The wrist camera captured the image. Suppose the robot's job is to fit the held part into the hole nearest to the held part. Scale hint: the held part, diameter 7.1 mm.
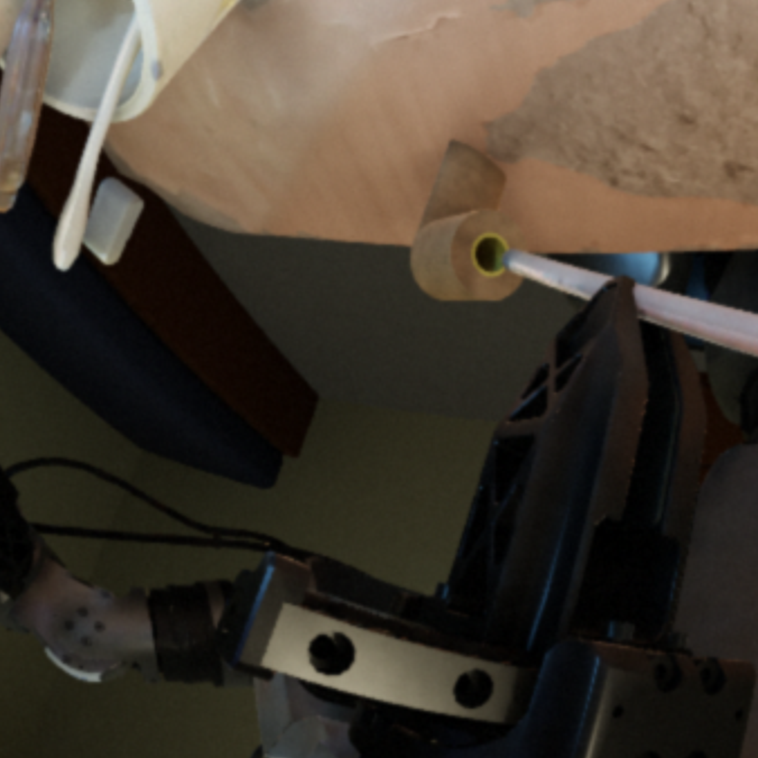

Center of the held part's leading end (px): [512, 260]
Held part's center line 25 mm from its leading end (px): [546, 271]
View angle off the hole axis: 31°
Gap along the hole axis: 2.6 mm
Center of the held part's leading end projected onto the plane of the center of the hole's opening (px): [507, 260]
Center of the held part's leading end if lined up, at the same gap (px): [495, 254]
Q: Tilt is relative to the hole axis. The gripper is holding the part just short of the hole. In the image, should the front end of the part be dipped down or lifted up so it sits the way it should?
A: down
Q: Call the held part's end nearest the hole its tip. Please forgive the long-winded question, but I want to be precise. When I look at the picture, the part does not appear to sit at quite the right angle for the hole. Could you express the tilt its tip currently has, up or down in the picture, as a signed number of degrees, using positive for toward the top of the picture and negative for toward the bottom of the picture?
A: +9°
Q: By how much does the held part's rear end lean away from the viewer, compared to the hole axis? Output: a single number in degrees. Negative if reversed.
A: -11
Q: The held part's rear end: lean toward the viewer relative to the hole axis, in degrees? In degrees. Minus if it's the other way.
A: 11
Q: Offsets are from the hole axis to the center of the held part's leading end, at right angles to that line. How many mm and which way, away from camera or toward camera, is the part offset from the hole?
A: 5.9 mm away from the camera.
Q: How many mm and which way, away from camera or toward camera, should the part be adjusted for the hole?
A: 5.9 mm toward the camera.
